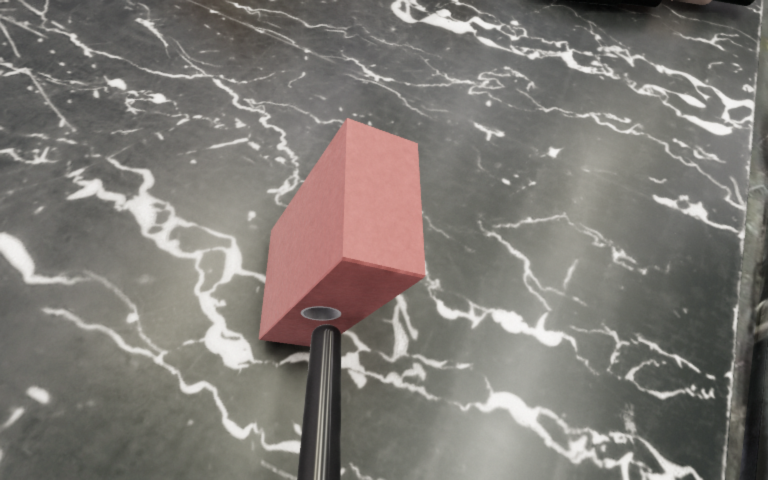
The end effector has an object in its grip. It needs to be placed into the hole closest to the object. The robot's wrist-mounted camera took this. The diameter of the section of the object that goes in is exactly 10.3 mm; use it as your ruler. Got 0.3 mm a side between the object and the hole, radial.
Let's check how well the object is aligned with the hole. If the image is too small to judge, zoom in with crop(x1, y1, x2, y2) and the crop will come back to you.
crop(240, 260, 460, 480)
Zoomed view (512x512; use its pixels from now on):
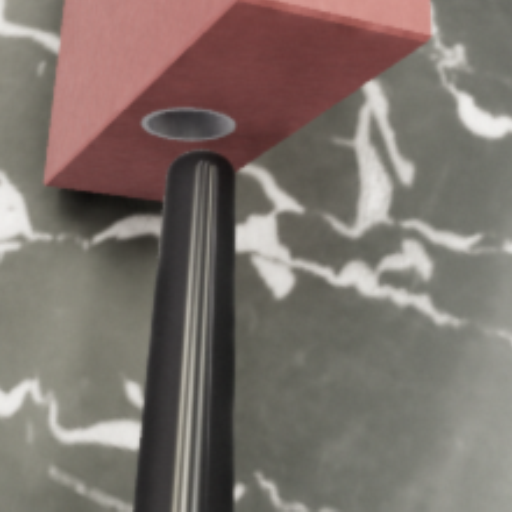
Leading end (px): x=202, y=153
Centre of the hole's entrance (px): x=188, y=125
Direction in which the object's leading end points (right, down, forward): [-0.03, -0.81, 0.59]
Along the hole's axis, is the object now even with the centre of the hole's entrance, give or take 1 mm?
No
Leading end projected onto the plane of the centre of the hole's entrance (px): x=203, y=119
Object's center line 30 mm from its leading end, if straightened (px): x=191, y=398
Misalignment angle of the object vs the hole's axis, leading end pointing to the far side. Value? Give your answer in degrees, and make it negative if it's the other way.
7
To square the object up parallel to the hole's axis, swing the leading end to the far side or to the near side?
Near side
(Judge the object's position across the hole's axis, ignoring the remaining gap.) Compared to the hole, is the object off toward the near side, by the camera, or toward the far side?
Toward the near side, 2 mm.
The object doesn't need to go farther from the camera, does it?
Yes, it does.
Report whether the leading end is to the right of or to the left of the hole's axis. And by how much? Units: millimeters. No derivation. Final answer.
Right, 2 mm
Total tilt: 7°
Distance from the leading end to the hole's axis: 3 mm
